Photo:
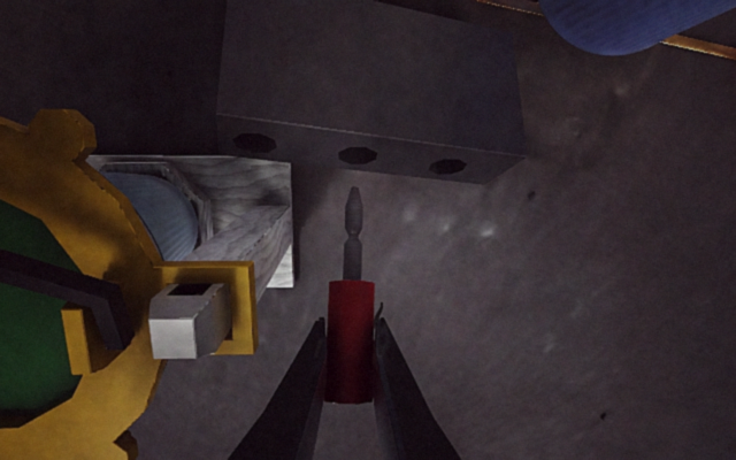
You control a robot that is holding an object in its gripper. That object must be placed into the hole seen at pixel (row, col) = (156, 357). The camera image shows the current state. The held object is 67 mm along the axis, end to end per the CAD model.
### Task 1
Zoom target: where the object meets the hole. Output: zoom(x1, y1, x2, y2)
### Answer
zoom(170, 80, 550, 460)
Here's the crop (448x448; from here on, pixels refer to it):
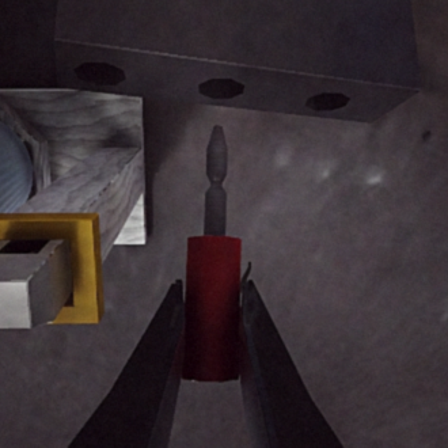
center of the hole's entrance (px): (221, 89)
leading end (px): (218, 126)
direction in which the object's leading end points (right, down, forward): [0.02, -0.97, 0.26]
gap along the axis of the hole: 0.022 m
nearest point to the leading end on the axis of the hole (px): (221, 151)
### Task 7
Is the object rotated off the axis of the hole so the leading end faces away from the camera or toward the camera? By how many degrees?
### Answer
toward, 1°
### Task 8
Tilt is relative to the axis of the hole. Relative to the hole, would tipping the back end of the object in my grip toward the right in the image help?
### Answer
Yes
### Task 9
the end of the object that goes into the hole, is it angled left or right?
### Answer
right
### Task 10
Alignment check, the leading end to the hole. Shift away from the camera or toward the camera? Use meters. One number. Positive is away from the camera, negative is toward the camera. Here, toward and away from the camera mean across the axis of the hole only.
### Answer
0.022
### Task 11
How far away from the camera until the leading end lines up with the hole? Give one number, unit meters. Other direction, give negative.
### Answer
0.022
